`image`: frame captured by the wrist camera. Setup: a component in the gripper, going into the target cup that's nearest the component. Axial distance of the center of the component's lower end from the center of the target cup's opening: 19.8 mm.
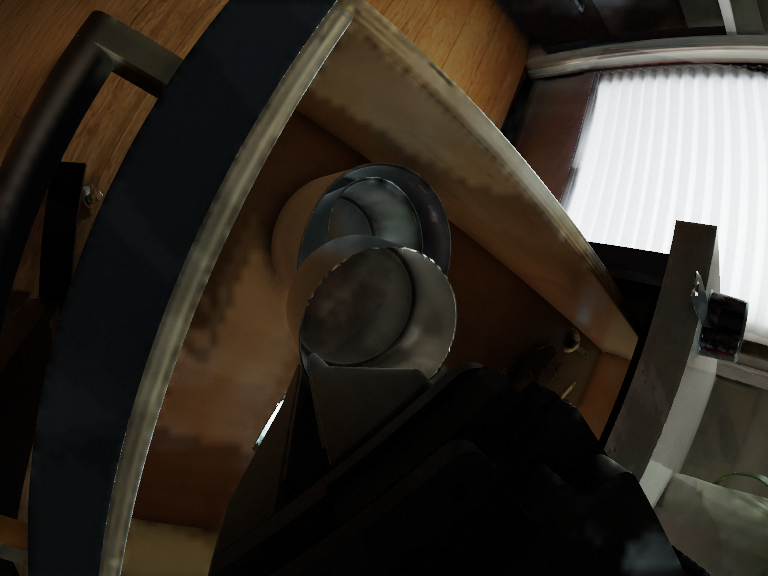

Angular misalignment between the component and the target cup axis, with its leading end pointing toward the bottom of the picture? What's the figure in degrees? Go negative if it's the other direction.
-7
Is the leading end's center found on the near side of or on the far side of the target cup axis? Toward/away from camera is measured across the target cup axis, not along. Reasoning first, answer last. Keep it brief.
Leading end at [354, 304], target cup at [382, 256]
Gap along the axis ≈ 19.8 mm
Pushed straight in, it lands at [330, 293]
Its miss has a component of 38.5 px to the near side
Scale that way ≈ 1.92 px/mm
Offset = 38.5 / 1.92 = 20.1 mm
Final answer: near side
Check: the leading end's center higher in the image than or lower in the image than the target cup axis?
lower
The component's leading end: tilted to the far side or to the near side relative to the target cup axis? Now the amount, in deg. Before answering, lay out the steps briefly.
Leading end at [354, 304]
30 mm back along its center line: [386, 332]
If it were straight, that would be at [404, 325]
The difference has a component of 13.1 px to the near side
At about 2.4 px/mm, that's 13.1 / 2.4 = 5.5 mm
Its tail end leans asin(5.5 / 30) = 11° that way, so its leading end points to the far side
Final answer: 11° to the far side
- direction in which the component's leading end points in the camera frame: [-0.39, -0.26, 0.88]
